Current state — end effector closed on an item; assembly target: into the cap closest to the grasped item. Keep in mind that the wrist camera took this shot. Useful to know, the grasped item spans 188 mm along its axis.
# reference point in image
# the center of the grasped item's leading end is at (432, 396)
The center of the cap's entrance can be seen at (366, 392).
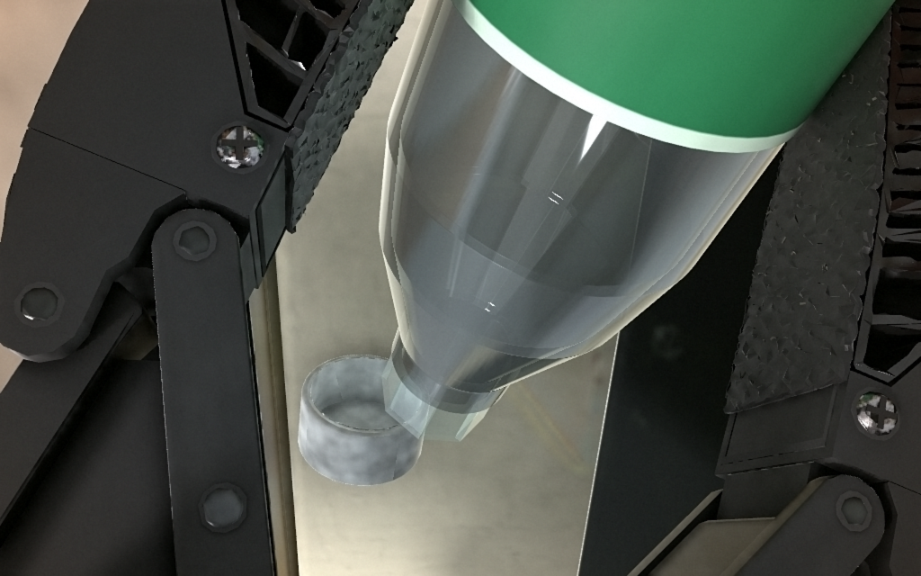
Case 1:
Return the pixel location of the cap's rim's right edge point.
(422, 400)
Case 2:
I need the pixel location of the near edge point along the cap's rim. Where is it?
(359, 430)
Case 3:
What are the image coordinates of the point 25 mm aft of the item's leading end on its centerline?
(471, 323)
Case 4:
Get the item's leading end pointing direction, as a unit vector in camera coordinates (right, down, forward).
[-0.32, 0.66, 0.67]
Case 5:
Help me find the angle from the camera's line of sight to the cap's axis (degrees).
50
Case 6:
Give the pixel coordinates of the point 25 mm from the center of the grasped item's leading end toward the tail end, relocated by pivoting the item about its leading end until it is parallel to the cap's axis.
(450, 301)
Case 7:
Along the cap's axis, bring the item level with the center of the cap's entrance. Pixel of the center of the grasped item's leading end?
(428, 420)
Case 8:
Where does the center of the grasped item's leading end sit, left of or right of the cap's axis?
Right
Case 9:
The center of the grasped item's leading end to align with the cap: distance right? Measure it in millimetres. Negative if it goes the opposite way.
-14.5
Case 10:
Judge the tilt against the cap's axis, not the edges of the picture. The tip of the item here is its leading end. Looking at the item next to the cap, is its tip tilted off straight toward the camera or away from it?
Its tip is tilted off away from the camera.
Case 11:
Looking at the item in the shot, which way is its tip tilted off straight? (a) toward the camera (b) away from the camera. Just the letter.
b
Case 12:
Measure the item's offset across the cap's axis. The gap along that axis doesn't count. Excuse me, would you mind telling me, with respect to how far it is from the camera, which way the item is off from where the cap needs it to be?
Too near the camera
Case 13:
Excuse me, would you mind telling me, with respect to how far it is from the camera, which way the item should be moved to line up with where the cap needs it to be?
Farther from the camera
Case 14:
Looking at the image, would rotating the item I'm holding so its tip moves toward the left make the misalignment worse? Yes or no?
Yes
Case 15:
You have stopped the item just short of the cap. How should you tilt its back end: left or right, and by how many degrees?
Left, 11°
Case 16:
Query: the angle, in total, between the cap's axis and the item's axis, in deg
16
